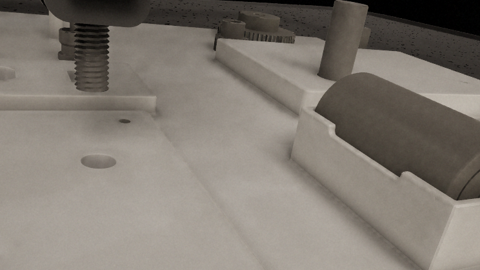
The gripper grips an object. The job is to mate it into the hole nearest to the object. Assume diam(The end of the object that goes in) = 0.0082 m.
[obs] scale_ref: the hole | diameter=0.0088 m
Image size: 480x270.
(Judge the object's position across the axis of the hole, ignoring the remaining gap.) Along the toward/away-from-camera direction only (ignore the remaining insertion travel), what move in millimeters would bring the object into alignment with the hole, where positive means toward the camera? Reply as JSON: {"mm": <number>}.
{"mm": 3}
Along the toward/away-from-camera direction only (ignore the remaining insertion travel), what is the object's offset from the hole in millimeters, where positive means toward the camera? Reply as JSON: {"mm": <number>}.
{"mm": -3}
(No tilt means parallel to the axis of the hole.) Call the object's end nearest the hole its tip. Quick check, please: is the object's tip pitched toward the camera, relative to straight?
Yes
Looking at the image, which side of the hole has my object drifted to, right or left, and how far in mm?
Left, 2 mm
